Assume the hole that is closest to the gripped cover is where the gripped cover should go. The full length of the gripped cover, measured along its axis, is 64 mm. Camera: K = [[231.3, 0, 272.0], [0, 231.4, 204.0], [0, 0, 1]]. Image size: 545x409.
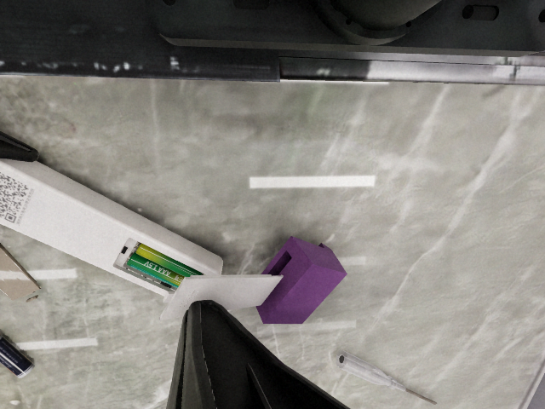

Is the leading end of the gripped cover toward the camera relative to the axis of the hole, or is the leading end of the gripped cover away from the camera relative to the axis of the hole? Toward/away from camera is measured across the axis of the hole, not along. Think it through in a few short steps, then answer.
Leading end at [272, 290], hole at [275, 270]
Gap along the axis ≈ 2.7 mm
Pushed straight in, it lands at [275, 290]
Its miss has a component of 2.8 px toward the camera
Scale that way ≈ 1.18 px/mm
Offset = 2.8 / 1.18 = 2.4 mm
Answer: Toward
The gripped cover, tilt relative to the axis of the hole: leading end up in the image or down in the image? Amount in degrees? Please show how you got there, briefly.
Leading end at [272, 290]
50 mm back along its center line: [196, 296]
If it were straight, that would be at [194, 279]
The difference has a component of 15.8 px down in the image
At about 2.45 px/mm, that's 15.8 / 2.45 = 6.4 mm
Its tail end leans asin(6.4 / 50) = 7° that way, so its leading end points up in the image
Answer: Up, 7°
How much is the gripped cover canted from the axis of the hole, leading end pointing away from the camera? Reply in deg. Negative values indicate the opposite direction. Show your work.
Leading end at [272, 290]
50 mm back along its center line: [196, 296]
If it were straight, that would be at [194, 279]
The difference has a component of 5.0 px toward the camera
At about 1.09 px/mm, that's 5.0 / 1.09 = 4.6 mm
Its tail end leans asin(4.6 / 50) = 5° that way, so its leading end points away from the camera
Answer: 5
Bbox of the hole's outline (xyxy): [260, 250, 292, 291]
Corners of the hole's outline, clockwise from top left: [286, 250], [292, 257], [265, 291], [260, 282]
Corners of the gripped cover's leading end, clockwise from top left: [282, 274], [284, 277], [262, 304], [261, 302]
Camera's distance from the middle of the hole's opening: 14.9 cm
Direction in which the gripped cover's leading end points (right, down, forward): [0.65, 0.21, 0.73]
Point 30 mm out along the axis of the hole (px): [237, 262]
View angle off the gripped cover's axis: 41°
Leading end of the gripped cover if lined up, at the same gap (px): [272, 270]
